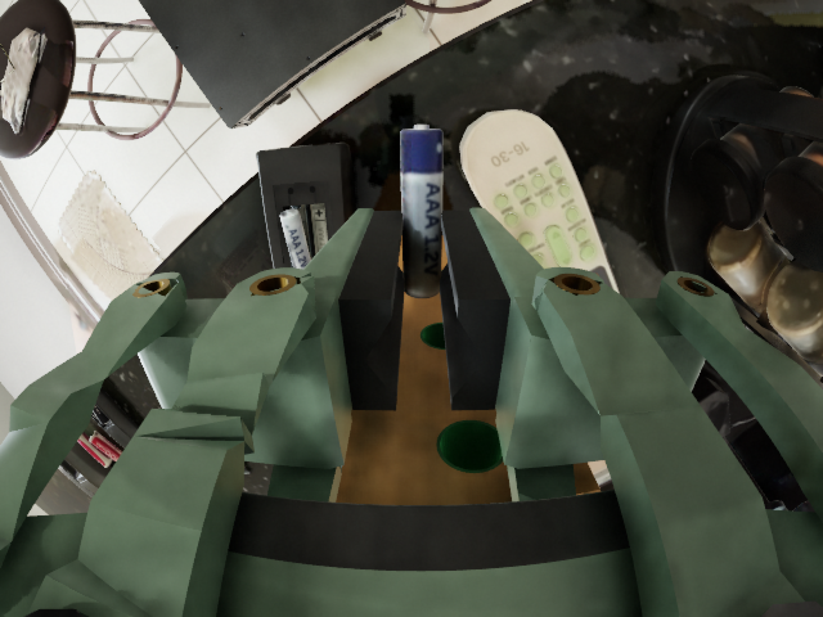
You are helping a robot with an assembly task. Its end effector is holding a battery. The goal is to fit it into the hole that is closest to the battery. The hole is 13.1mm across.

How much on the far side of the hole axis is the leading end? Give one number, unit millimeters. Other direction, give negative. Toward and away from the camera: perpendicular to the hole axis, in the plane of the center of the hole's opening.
2

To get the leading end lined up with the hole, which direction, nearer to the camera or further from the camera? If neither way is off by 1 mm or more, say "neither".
nearer

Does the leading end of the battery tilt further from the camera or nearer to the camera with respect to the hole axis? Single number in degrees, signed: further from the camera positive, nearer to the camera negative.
0

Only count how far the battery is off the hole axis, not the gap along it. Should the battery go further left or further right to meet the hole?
right

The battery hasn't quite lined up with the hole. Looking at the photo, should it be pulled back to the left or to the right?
It should be pulled back to the right.

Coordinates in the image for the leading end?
(422, 291)

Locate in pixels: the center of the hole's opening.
(445, 335)

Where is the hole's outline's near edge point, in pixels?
(445, 348)

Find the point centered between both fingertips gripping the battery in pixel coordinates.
(422, 251)

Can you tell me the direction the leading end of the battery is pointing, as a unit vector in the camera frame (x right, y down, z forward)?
[0.01, 0.87, 0.49]

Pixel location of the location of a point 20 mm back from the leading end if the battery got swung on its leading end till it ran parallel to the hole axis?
(422, 221)

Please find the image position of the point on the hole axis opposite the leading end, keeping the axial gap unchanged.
(447, 295)

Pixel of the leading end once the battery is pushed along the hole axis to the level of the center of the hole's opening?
(421, 330)
